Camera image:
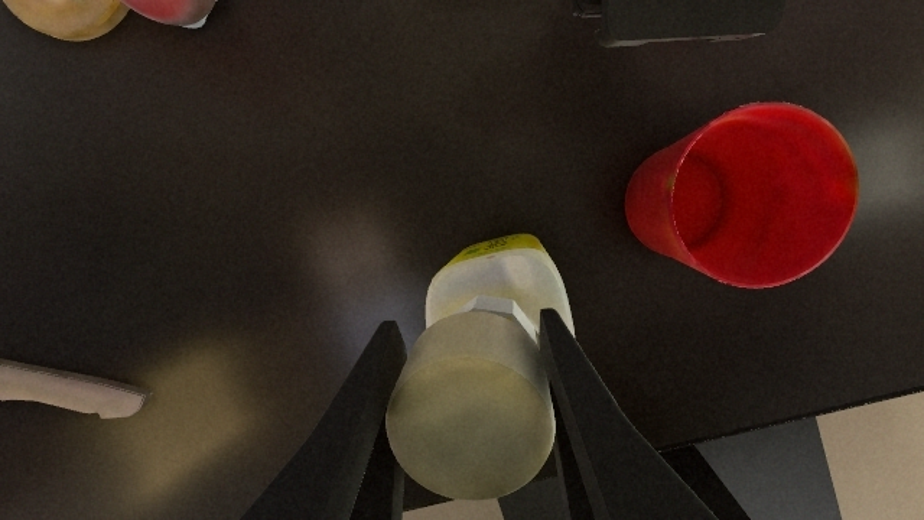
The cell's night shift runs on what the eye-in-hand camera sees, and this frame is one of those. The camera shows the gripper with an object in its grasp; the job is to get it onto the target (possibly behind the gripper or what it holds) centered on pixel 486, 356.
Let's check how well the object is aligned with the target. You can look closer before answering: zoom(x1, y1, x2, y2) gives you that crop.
zoom(360, 260, 610, 510)
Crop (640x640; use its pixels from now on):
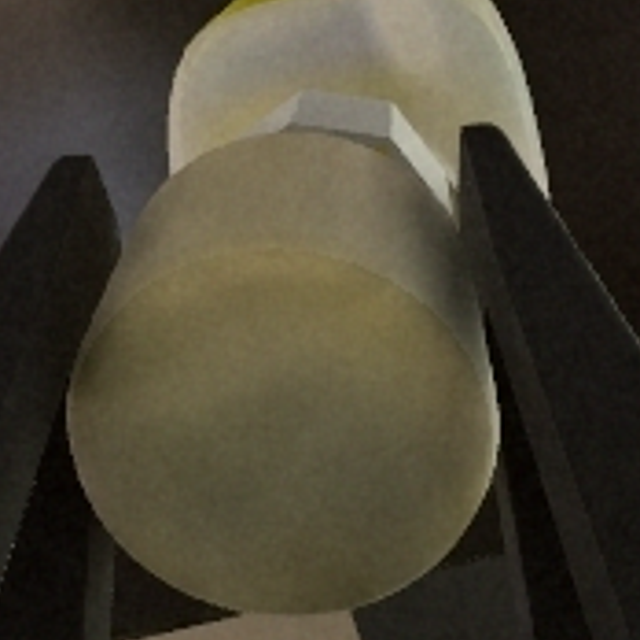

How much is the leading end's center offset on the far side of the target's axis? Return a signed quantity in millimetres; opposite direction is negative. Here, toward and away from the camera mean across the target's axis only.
-0.3

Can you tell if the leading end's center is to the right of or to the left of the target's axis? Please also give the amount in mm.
1.9 mm left

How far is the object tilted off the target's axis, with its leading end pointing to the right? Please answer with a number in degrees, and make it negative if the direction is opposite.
-3

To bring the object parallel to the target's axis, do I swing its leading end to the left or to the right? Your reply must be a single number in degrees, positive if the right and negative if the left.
3

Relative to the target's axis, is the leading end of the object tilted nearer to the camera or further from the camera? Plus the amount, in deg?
7 degrees nearer

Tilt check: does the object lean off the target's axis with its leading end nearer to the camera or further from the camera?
Nearer
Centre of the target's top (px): (323, 246)
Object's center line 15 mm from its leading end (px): (284, 398)
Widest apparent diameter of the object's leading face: 354 px
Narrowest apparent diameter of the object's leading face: 318 px
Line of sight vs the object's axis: 31 degrees
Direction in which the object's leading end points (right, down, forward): [0.08, -0.26, 0.96]
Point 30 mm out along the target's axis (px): (301, 380)
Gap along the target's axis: 15.7 mm
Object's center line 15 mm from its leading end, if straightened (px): (278, 375)
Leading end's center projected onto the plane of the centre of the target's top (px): (306, 240)
